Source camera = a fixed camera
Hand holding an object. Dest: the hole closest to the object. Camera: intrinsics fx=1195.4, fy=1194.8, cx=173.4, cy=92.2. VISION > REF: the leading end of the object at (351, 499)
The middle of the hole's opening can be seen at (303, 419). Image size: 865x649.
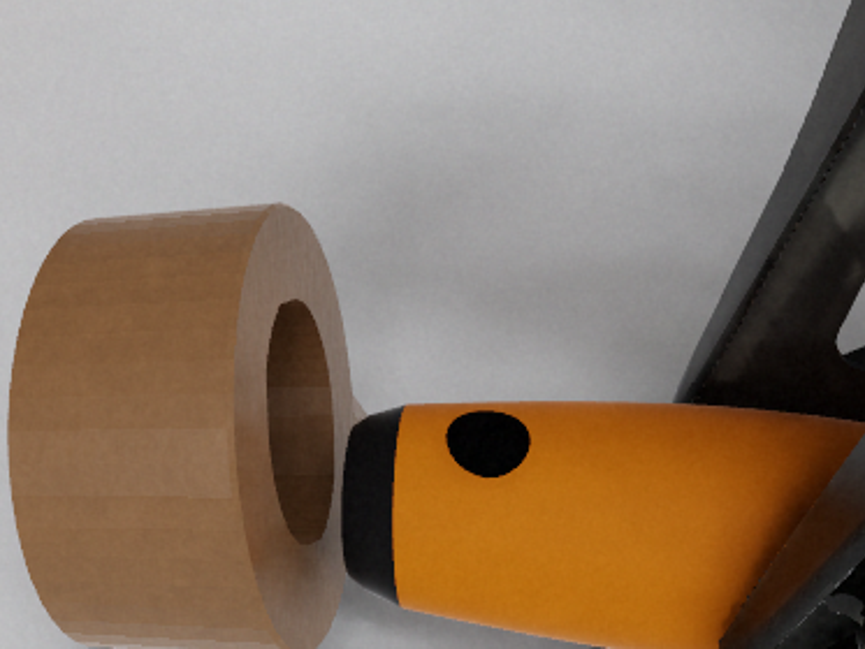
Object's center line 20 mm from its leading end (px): (529, 514)
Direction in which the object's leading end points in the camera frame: [-0.95, 0.02, 0.31]
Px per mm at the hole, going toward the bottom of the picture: 8.9
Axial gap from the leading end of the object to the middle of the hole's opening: 4 mm
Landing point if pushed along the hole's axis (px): (318, 499)
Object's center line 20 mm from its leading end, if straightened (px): (528, 500)
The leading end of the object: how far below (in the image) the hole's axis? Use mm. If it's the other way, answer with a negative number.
9
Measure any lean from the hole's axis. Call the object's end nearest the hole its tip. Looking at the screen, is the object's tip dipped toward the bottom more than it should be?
No
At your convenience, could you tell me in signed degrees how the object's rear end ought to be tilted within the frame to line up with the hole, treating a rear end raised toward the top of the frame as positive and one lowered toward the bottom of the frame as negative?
+4°
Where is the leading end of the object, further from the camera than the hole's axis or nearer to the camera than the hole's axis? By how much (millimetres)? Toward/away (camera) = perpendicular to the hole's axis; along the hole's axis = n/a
Further, 5 mm
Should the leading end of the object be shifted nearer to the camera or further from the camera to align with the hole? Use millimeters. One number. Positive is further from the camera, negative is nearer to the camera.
-5
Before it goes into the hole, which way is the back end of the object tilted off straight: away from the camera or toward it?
The back end is tilted 4° away from the camera.
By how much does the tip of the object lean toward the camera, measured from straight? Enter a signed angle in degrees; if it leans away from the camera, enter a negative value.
4°
